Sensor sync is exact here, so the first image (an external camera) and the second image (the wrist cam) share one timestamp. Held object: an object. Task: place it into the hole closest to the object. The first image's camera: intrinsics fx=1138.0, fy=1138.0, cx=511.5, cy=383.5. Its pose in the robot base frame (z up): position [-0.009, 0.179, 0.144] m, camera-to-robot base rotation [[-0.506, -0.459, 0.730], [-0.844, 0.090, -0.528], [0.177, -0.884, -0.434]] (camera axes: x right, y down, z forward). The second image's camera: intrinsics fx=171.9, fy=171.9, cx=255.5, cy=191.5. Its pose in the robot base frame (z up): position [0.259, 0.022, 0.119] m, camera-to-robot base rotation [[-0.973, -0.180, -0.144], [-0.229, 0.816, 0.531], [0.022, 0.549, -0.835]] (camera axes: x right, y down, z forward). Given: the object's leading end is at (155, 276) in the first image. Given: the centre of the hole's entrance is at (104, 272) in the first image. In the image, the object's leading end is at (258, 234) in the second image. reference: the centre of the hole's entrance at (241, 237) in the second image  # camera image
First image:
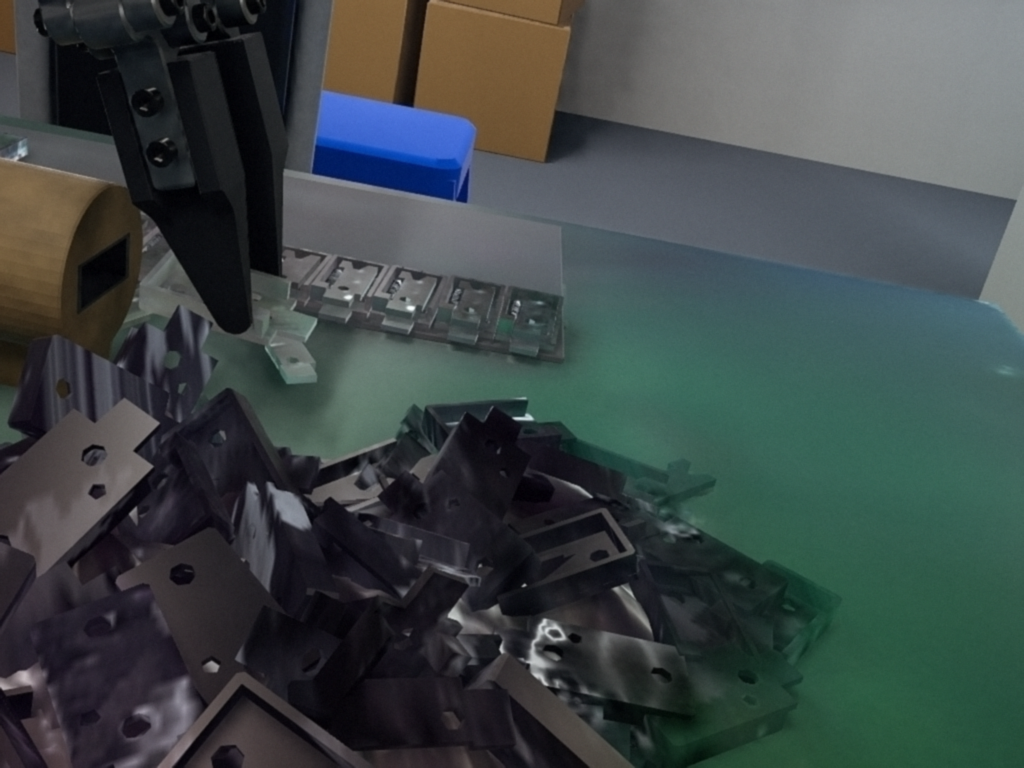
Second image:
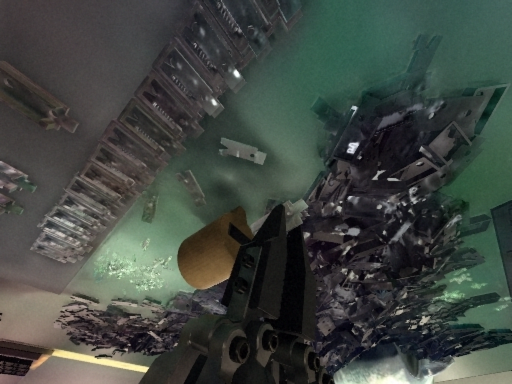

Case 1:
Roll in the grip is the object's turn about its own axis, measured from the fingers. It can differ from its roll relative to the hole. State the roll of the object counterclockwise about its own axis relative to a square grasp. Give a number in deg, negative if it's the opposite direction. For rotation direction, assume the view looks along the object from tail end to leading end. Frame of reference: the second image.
10
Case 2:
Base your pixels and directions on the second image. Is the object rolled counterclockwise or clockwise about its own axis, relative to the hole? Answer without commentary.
counterclockwise
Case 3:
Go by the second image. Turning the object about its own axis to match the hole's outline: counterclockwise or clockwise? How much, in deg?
10° clockwise
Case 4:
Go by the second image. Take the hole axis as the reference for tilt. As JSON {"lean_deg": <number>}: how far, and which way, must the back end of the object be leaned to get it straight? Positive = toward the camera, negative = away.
{"lean_deg": 3}
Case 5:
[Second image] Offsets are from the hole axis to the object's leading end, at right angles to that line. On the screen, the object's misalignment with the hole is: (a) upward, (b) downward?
(b) downward
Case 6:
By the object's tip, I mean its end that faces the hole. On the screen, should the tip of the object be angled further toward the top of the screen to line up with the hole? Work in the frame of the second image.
Yes
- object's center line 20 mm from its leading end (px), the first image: (238, 300)
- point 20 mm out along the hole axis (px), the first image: (186, 290)
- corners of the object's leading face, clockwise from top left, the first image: (172, 246), (171, 269), (137, 308), (137, 284)
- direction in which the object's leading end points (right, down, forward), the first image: [-0.96, -0.28, 0.02]
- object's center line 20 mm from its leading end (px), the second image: (283, 219)
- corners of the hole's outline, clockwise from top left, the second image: (231, 223), (250, 240), (250, 251), (229, 234)
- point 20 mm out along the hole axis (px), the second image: (263, 225)
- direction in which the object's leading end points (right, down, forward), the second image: [-0.79, 0.56, 0.27]
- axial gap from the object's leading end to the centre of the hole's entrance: 14 mm
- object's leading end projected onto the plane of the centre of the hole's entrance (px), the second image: (243, 243)
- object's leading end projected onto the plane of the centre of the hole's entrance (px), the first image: (98, 263)
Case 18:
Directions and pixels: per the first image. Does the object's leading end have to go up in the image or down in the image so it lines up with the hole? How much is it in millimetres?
2 mm down
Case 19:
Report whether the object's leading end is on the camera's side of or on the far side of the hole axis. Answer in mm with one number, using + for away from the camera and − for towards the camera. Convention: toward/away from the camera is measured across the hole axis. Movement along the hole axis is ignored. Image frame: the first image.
-4
